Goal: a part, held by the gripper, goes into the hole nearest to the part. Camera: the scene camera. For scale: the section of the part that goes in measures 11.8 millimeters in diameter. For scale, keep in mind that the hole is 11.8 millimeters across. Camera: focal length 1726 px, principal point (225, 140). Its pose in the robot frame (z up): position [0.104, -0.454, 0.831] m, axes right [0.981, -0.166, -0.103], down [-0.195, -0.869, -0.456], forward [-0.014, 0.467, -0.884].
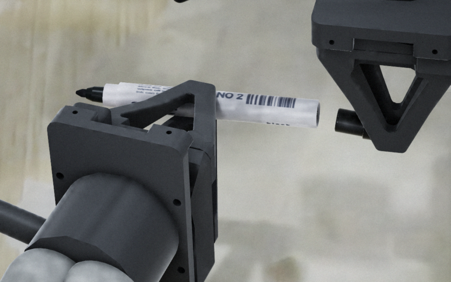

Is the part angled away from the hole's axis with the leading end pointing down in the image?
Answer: No
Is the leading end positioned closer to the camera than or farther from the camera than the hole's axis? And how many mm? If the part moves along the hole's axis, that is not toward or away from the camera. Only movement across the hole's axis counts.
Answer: Hard to tell from this view: probably between 3.0 mm closer and 15.0 mm farther. A closer look or another angle would help.
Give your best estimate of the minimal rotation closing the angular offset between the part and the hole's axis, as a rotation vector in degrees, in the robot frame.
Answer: [-2, -6, 3]
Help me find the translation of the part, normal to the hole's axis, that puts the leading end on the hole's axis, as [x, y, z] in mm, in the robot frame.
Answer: [-0.1, -0.1, 4.2]
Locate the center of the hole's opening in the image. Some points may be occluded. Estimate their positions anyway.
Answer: (318, 114)
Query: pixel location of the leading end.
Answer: (336, 119)
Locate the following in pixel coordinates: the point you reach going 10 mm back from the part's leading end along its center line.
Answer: (356, 123)
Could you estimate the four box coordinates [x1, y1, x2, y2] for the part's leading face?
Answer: [334, 107, 338, 131]
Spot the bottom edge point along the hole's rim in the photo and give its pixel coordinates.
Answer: (317, 126)
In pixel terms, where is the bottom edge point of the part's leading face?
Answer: (334, 131)
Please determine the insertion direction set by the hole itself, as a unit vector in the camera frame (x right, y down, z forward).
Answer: [-0.98, -0.09, 0.17]
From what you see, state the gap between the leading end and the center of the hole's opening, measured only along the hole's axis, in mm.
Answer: 8.7
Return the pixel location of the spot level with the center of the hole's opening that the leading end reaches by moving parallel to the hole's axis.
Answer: (318, 118)
